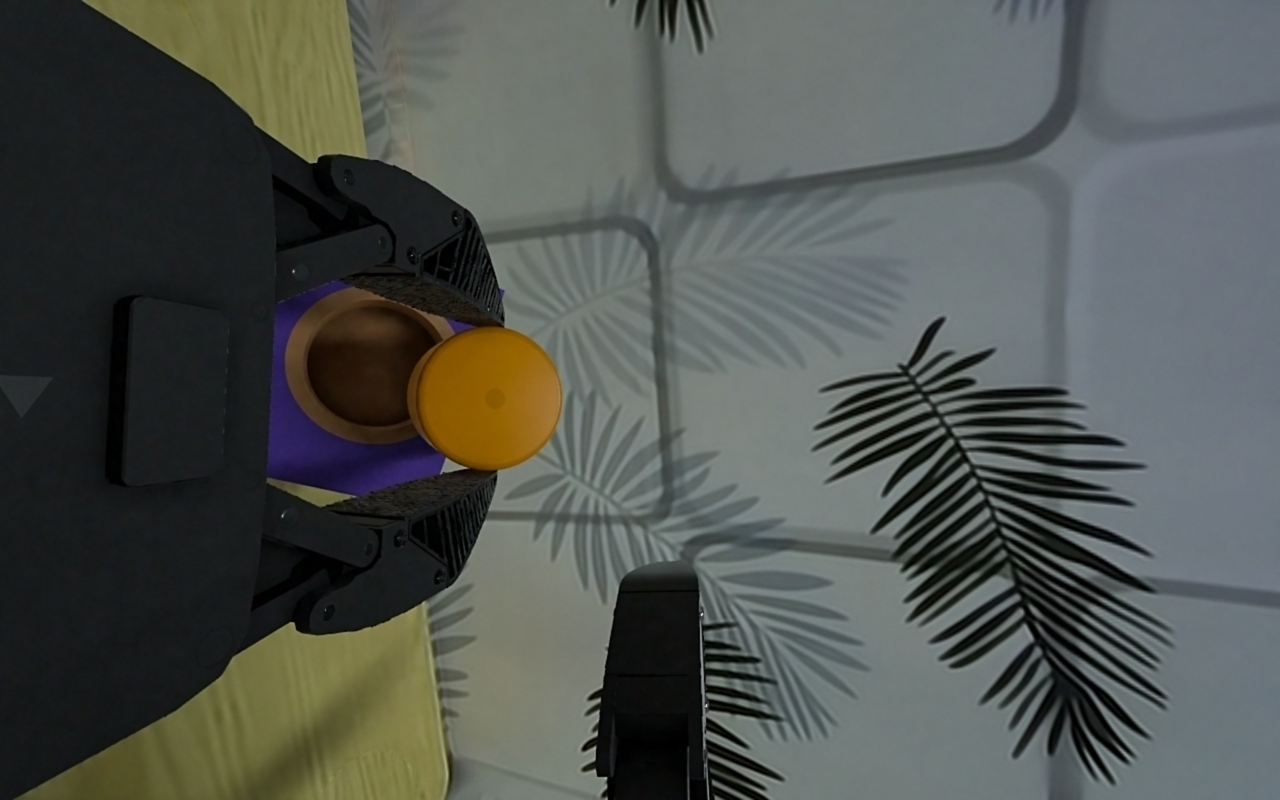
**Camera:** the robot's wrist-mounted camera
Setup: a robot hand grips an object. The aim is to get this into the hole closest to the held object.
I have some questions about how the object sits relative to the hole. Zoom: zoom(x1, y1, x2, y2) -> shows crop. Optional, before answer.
zoom(170, 120, 700, 650)
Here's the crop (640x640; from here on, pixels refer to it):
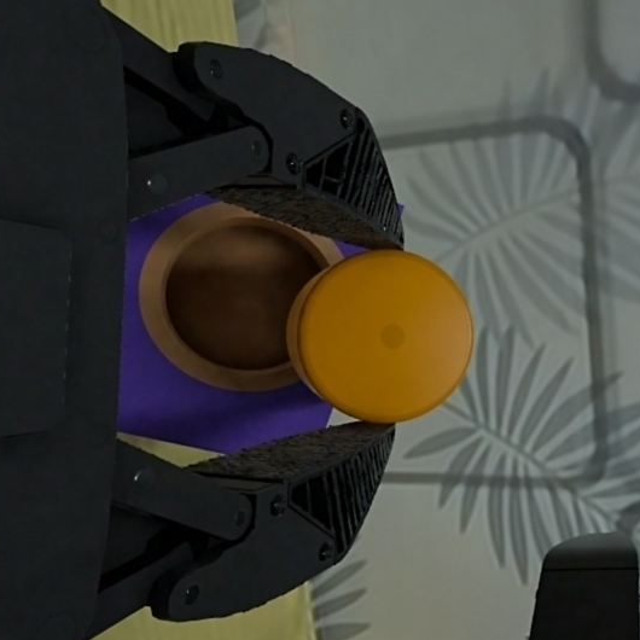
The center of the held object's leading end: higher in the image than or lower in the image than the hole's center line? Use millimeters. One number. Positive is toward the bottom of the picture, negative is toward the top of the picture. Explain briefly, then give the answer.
Leading end at (367, 334), hole at (254, 296)
Gap along the axis ≈ 19.5 mm
Pushed straight in, it lands at (356, 333)
Its miss has a component of 36.9 px toward the bottom of the picture
Scale that way ≈ 2.67 px/mm
Offset = 36.9 / 2.67 = 13.8 mm
=> +13.8
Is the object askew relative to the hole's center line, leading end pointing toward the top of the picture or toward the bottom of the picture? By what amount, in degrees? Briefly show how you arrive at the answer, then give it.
Leading end at (367, 334)
30 mm back along its center line: (387, 336)
If it were straight, that would be at (387, 336)
The difference has a component of 0.0 px toward the top of the picture
At about 3.14 px/mm, that's 0.0 / 3.14 = 0.0 mm
Its rear end leans asin(0.0 / 30) = 0° that way
=> 0°
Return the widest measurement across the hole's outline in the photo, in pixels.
177
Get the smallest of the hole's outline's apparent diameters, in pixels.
157
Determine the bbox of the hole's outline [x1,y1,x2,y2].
[160, 217, 337, 374]
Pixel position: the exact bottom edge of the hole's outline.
(255, 374)
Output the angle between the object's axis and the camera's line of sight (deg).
12
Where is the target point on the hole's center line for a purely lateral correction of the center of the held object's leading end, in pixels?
(258, 294)
